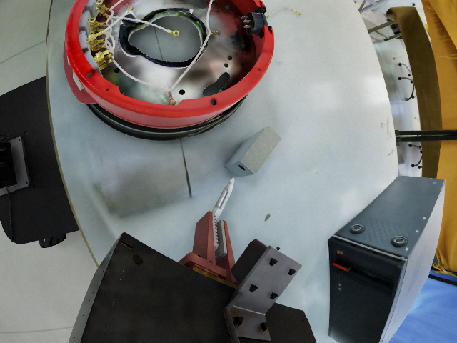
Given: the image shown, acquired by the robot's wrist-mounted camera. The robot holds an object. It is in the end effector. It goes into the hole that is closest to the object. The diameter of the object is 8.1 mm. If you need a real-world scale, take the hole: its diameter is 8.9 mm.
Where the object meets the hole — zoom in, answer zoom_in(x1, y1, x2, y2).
zoom_in(190, 140, 290, 240)
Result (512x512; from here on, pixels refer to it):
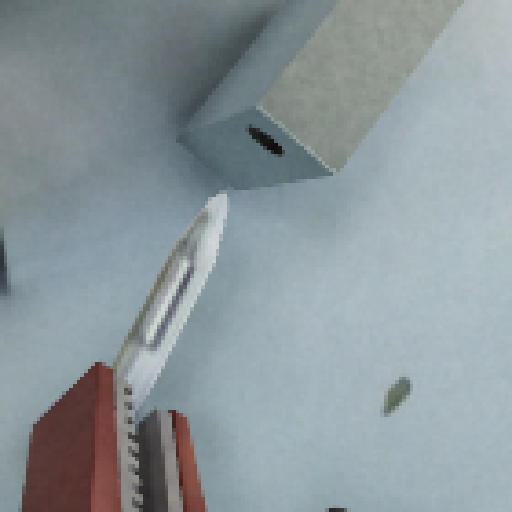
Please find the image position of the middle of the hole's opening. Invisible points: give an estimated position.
[265, 140]
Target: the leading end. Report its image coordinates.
[224, 193]
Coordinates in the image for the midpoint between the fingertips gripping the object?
[109, 426]
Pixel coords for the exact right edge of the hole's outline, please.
[283, 155]
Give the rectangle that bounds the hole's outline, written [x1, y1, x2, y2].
[246, 126, 283, 155]
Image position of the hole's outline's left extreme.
[246, 126]
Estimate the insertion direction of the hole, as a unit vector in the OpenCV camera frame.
[0.61, -0.77, 0.21]
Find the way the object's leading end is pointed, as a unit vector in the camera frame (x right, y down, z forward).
[0.43, -0.81, 0.41]
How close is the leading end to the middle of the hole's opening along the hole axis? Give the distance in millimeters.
13.2 mm
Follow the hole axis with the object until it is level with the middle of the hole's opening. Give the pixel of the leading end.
[265, 141]
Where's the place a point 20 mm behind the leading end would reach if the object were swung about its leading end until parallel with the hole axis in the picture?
[161, 275]
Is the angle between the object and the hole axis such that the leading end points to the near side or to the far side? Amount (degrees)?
far side, 12°
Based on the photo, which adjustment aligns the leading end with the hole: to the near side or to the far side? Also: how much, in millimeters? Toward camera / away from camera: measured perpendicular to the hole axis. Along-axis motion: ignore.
Unclear from this view: probably between 2.0 mm to the near side and 10.0 mm to the far side. A closer look or another angle would help.
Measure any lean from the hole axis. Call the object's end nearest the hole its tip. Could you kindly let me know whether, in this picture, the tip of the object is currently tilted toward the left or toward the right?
The tip is tilted toward the left.
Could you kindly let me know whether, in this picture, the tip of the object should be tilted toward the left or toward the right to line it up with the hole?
The tip should be tilted toward the right.
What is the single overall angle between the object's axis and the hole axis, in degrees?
15°
